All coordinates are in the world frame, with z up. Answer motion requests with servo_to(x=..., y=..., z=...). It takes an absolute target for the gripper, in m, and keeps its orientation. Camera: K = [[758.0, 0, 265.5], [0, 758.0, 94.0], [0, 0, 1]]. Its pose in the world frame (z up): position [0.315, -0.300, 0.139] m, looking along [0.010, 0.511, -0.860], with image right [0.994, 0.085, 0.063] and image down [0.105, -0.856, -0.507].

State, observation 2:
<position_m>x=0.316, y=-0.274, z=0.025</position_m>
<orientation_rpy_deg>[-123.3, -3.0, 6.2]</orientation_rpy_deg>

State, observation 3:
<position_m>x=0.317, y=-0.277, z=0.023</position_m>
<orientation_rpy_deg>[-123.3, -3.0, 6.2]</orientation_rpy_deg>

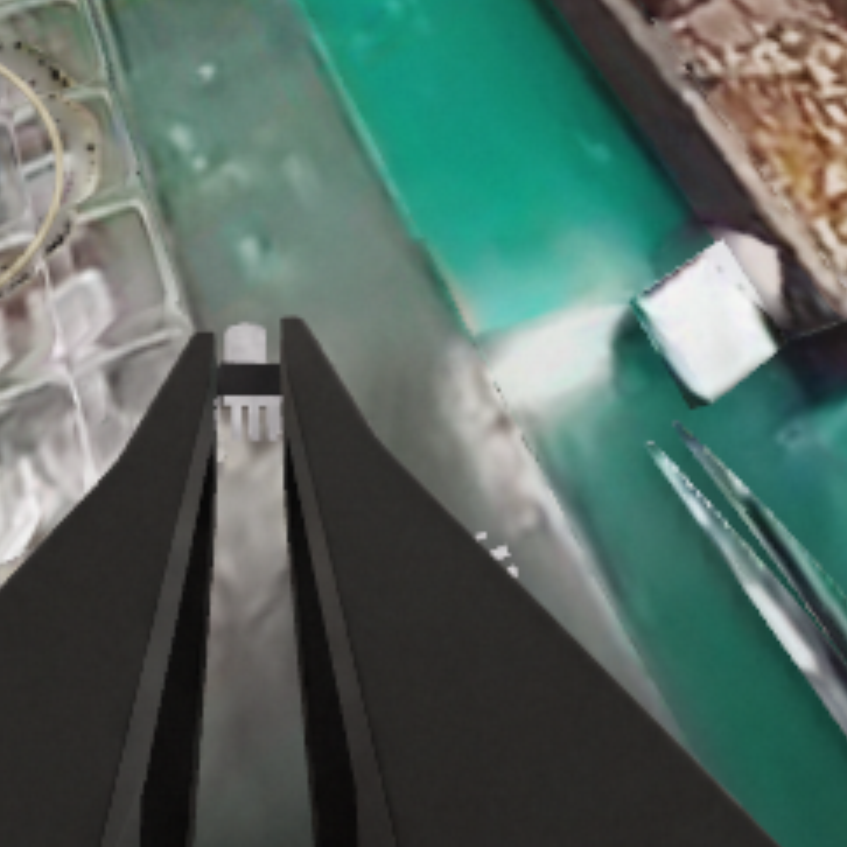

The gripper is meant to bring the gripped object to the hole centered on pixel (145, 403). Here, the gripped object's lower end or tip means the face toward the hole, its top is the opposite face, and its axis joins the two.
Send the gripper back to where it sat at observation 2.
servo_to(x=0.316, y=-0.274, z=0.025)
